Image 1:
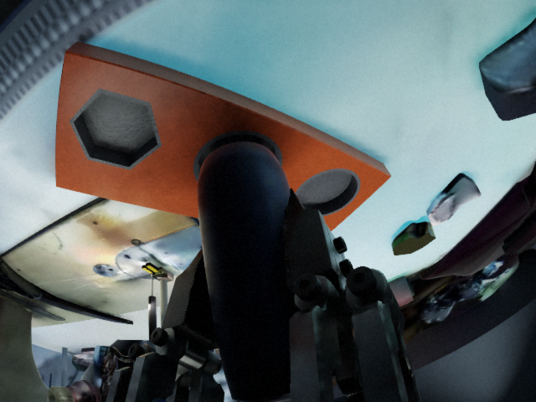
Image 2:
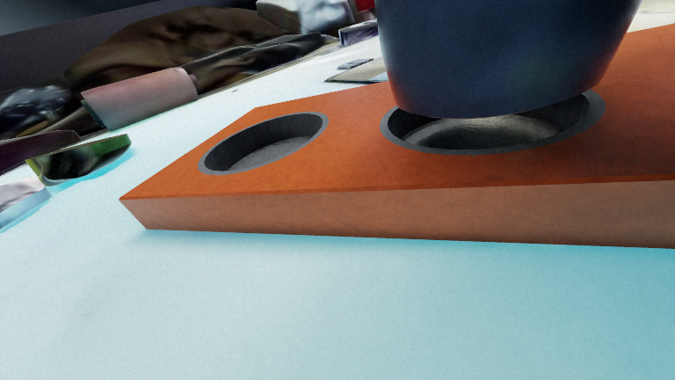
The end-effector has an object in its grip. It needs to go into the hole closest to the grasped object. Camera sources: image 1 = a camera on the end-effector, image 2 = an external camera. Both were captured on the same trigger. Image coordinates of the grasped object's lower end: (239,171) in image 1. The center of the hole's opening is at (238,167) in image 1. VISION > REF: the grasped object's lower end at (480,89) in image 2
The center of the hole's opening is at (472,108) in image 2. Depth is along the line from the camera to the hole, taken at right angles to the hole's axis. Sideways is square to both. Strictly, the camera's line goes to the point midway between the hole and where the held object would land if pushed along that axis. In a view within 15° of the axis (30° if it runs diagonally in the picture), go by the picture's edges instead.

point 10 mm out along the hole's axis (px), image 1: (240,180)
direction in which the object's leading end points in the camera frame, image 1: [-0.19, -0.76, 0.63]
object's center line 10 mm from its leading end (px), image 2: (483,42)
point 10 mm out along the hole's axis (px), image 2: (474,67)
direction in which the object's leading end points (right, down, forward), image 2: [0.25, 0.80, 0.55]
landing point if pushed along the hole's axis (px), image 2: (478,110)
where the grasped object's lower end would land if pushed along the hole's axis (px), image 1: (238,164)
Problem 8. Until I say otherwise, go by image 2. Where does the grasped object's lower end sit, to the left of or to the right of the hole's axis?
right
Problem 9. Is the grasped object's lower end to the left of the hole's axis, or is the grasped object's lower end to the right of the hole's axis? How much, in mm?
1.5 mm right
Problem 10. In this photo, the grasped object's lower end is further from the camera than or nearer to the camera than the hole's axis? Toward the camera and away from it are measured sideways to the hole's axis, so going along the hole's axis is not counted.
nearer
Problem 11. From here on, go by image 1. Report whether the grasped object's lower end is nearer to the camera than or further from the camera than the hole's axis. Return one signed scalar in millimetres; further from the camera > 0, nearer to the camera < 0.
-2.3
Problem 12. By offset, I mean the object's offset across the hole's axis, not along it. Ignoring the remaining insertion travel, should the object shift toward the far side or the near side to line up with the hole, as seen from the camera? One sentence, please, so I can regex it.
It should shift toward the far side.
